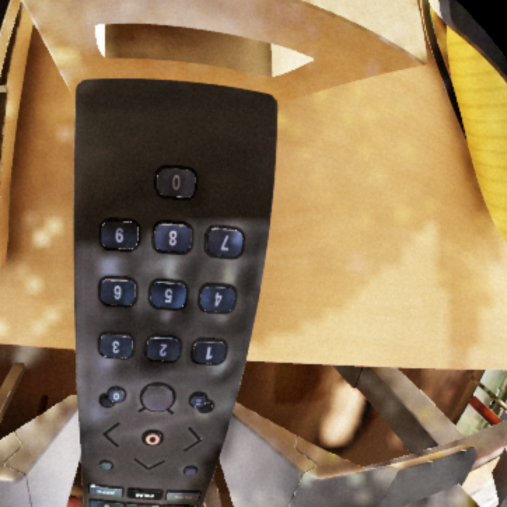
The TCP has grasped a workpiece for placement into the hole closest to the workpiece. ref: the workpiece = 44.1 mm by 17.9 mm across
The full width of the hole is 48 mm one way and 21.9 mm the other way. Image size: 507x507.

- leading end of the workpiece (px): [176, 89]
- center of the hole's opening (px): [202, 49]
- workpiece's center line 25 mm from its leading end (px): [173, 189]
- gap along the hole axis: 1.1 cm
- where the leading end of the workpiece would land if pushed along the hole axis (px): [176, 50]
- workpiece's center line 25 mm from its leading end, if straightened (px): [174, 189]
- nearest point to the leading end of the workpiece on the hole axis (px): [203, 89]
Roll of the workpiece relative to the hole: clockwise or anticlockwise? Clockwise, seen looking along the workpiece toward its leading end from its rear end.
anticlockwise
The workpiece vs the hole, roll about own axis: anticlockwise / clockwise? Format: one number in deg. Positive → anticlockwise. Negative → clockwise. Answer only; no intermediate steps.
6
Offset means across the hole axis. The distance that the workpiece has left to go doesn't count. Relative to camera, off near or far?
Far
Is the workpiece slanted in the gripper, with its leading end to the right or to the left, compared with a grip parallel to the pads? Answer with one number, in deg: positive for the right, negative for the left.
0
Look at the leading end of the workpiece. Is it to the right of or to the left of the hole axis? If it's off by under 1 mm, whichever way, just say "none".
left
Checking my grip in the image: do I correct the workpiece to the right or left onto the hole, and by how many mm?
Right, 6 mm
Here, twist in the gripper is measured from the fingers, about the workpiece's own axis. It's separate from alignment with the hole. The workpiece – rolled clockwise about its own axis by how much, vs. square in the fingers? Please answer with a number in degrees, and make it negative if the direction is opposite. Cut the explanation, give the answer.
-4
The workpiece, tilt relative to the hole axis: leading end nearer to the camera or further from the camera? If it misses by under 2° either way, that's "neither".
neither
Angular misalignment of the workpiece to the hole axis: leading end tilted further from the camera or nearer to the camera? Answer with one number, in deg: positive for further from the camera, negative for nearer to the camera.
2
